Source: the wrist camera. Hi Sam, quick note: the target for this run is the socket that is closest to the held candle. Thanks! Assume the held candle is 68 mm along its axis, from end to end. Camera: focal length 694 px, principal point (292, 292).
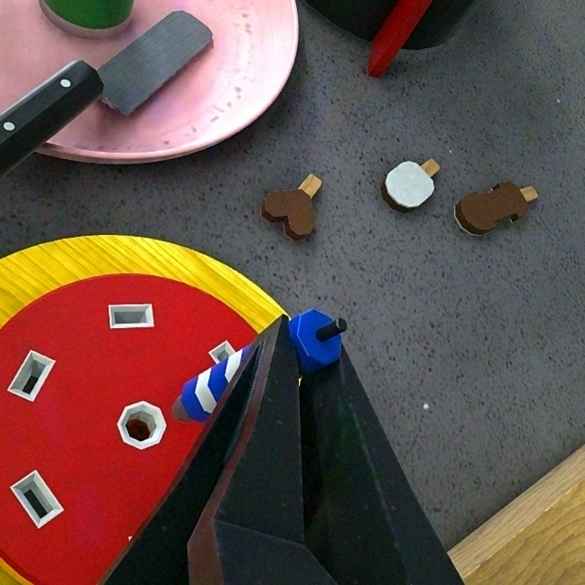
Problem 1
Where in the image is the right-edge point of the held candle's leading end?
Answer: (191, 414)
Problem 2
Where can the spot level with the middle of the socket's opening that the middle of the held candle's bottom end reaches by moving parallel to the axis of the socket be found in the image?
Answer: (159, 435)
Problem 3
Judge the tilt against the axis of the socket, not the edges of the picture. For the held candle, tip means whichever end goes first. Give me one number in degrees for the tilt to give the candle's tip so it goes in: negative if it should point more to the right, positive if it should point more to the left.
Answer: -16°
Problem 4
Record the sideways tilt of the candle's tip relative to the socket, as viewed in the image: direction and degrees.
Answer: Left, 16°
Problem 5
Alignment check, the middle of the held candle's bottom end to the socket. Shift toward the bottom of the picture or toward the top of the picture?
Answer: up
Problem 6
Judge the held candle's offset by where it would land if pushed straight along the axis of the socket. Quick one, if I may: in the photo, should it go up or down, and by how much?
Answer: Up, 2.8 mm
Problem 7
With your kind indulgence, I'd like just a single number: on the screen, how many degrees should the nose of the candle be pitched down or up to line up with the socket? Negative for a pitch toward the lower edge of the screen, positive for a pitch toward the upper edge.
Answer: +3°
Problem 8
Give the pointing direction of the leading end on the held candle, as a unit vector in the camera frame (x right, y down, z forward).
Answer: [-0.60, 0.39, 0.70]
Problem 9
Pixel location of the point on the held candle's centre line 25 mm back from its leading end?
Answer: (229, 385)
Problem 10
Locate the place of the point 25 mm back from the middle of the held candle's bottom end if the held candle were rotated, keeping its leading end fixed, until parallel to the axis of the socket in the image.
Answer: (204, 386)
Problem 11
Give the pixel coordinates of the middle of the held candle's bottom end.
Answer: (180, 412)
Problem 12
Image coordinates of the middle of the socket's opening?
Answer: (142, 424)
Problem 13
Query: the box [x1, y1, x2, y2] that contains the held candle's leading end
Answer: [170, 400, 191, 423]
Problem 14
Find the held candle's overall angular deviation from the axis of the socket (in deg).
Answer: 16°
